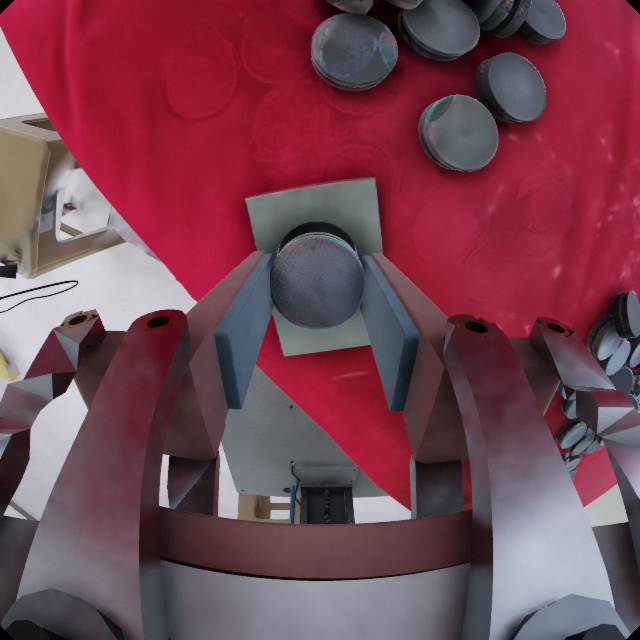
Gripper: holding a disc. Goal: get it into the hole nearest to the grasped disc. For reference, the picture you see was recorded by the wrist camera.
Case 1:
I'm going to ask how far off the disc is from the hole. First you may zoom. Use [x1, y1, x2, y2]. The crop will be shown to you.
[220, 200, 380, 360]
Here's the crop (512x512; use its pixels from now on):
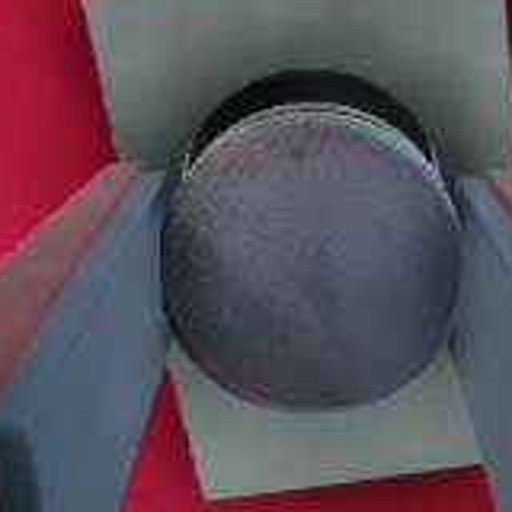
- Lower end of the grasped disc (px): (311, 241)
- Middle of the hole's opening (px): (310, 196)
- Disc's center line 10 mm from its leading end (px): (311, 266)
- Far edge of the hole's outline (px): (313, 314)
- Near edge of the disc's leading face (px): (308, 101)
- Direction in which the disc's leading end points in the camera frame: [-0.01, -0.40, 0.91]
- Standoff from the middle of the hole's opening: 14.7 mm
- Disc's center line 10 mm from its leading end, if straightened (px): (312, 275)
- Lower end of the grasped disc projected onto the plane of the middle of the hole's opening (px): (310, 201)

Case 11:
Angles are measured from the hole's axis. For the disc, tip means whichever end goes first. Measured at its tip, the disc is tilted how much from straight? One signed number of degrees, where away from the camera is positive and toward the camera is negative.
+6°

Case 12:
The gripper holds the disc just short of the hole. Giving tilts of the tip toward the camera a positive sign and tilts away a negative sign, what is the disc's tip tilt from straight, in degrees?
-6°

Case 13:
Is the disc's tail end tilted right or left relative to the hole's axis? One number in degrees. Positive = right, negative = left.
-1
